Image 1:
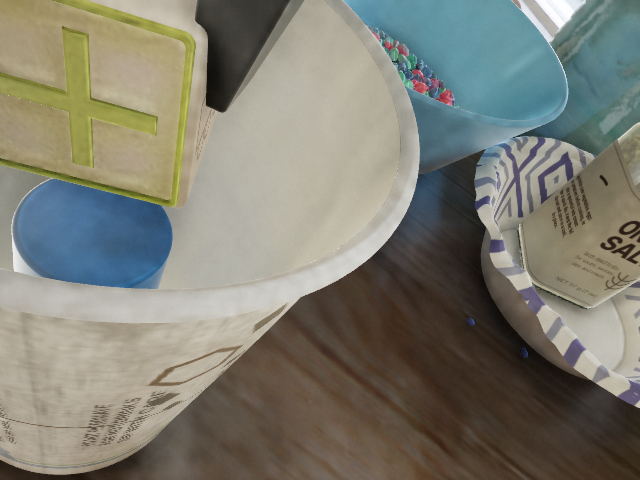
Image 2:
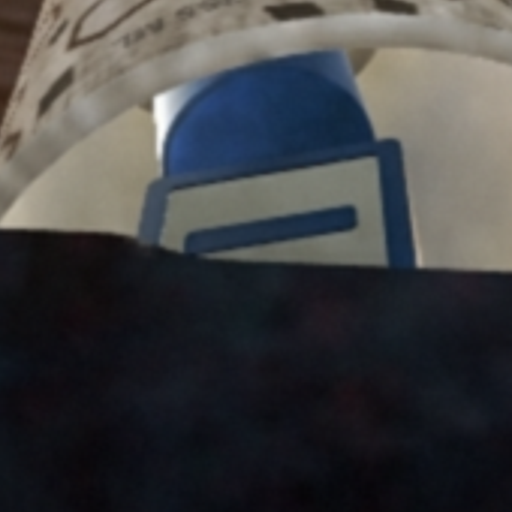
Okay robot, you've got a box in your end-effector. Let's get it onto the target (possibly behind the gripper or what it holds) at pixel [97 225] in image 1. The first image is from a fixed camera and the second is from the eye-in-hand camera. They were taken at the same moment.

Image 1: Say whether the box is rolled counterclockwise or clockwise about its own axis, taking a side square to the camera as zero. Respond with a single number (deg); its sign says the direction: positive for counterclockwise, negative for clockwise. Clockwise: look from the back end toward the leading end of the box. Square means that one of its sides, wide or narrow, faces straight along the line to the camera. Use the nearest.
-17
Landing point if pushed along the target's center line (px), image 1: (103, 219)
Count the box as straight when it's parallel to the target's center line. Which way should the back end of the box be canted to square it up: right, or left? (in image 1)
It should be canted right.
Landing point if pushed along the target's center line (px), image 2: (270, 155)
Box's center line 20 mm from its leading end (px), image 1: (120, 16)
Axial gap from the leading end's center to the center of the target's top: 24.9 mm
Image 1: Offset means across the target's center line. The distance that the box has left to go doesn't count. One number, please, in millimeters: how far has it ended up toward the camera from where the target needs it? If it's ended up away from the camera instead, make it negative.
-1.7 mm
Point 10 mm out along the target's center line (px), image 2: (278, 208)
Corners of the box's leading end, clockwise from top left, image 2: (146, 175), (400, 135), (436, 350), (201, 384)
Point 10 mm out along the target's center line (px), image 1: (102, 192)
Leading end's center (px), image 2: (295, 266)
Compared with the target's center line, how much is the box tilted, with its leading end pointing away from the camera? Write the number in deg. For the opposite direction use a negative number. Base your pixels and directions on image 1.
-2
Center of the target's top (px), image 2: (269, 167)
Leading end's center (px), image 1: (117, 128)
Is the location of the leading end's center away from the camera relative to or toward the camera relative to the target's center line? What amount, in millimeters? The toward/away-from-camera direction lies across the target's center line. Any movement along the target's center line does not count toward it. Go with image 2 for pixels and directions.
Toward, 1.8 mm
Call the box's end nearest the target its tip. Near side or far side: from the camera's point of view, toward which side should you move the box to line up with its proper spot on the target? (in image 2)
Far side
